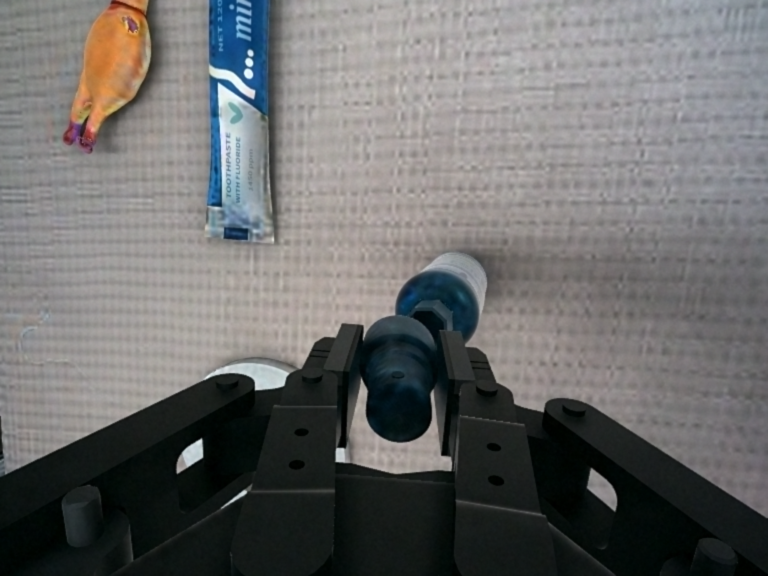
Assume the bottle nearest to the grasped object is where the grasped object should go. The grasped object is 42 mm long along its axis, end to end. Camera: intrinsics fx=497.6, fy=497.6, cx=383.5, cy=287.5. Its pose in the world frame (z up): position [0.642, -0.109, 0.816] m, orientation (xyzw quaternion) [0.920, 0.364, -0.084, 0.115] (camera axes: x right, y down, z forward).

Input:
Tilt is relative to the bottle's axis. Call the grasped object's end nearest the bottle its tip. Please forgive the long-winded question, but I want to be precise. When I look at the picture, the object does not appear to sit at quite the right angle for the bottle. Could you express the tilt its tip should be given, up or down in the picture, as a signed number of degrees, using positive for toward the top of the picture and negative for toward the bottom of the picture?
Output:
-8°
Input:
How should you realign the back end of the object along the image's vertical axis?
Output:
Tilt it up
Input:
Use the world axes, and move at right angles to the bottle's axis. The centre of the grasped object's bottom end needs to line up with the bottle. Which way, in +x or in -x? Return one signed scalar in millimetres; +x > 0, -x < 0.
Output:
3.3
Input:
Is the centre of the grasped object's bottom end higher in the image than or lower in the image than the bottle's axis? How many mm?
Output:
0.4 mm higher
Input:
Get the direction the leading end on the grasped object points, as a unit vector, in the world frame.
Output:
[-0.22, -0.02, -0.97]
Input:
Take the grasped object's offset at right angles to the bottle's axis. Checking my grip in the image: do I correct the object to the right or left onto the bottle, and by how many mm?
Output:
Right, 4.0 mm
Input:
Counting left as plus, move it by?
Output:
-4.0 mm
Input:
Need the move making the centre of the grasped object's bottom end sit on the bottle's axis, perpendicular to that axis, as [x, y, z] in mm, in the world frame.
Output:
[3.3, 2.4, 0.0]
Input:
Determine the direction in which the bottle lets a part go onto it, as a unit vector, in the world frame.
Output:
[0.00, 0.00, -1.00]
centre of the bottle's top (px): [424, 330]
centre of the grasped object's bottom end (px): [399, 348]
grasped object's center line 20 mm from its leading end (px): [397, 375]
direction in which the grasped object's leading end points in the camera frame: [0.06, -0.28, 0.96]
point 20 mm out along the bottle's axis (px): [415, 343]
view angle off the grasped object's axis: 23°
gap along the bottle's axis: 29.1 mm
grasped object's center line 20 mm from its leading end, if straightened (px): [385, 366]
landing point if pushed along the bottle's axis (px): [414, 328]
